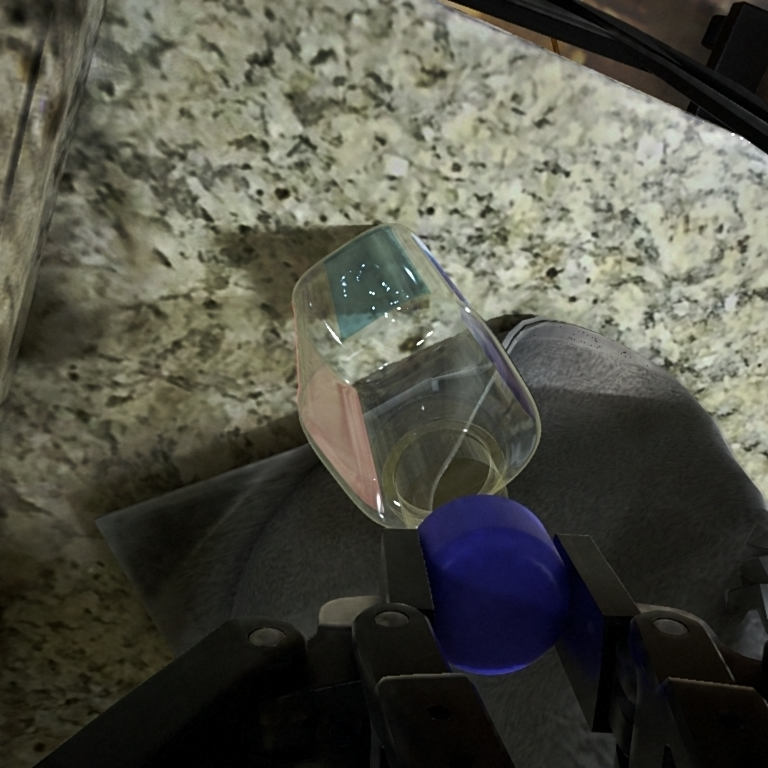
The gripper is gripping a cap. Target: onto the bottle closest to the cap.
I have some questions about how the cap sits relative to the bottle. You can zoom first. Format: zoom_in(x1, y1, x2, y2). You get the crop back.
zoom_in(290, 430, 610, 750)
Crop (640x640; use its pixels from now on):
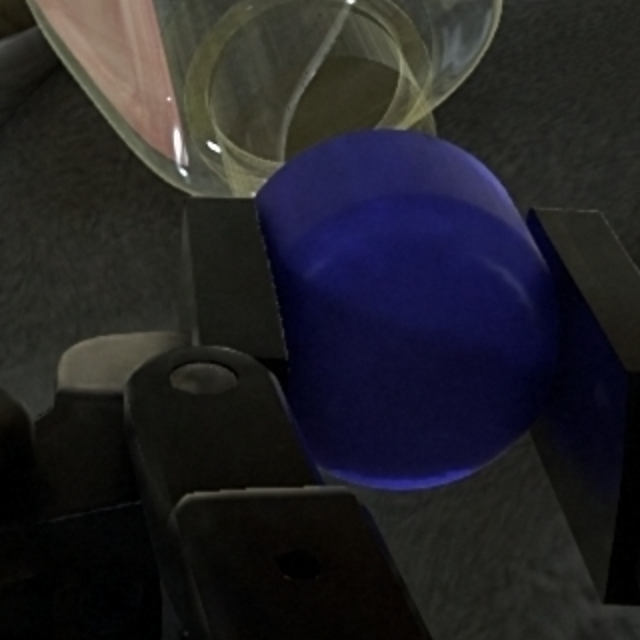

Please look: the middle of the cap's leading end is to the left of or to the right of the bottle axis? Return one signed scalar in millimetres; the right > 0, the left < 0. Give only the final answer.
0.3

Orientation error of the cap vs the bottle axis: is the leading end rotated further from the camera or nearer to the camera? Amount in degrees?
9° further

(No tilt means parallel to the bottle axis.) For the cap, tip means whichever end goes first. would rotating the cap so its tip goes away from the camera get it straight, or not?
no
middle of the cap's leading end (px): [377, 266]
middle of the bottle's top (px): [331, 152]
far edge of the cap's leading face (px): [424, 390]
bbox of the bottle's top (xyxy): [224, 56, 438, 243]
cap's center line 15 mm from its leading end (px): [403, 337]
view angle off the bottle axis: 33°
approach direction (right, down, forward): [-0.11, -0.37, 0.92]
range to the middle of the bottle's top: 19.5 cm
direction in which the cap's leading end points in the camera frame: [-0.05, -0.24, 0.97]

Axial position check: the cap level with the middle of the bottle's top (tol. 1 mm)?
no
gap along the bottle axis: 22.9 mm
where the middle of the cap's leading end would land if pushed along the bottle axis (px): [335, 155]
